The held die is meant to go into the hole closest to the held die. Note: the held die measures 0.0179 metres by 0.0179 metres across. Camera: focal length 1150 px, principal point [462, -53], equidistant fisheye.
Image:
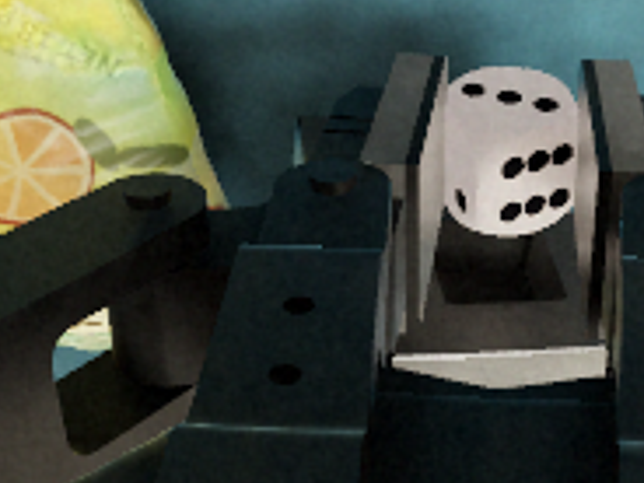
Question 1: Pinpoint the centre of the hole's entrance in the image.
[493, 260]
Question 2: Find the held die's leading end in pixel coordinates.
[504, 199]
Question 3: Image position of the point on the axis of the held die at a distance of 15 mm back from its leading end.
[508, 114]
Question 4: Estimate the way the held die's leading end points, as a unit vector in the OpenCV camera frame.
[-0.01, 0.91, 0.42]
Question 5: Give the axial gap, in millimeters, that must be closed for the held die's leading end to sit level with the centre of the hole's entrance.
9.8 mm
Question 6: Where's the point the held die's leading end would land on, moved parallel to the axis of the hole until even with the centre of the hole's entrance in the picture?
[493, 250]
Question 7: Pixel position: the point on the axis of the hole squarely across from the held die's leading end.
[504, 209]
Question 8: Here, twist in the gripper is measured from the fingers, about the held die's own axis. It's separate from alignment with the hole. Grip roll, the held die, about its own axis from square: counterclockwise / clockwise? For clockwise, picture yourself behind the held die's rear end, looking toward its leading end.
Counterclockwise
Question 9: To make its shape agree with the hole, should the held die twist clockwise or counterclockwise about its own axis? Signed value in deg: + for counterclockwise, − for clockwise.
-13
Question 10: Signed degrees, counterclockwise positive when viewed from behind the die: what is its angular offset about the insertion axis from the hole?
+13
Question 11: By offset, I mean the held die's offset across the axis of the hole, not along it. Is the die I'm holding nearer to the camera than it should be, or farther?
It's farther than it should be.
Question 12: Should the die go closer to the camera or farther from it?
Closer
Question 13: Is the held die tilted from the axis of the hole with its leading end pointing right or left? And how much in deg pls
Right, 8°
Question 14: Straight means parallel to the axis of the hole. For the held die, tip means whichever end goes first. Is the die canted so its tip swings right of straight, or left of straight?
Right
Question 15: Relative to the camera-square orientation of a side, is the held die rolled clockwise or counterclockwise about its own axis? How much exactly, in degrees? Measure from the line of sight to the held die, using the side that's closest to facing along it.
Counterclockwise, 28°
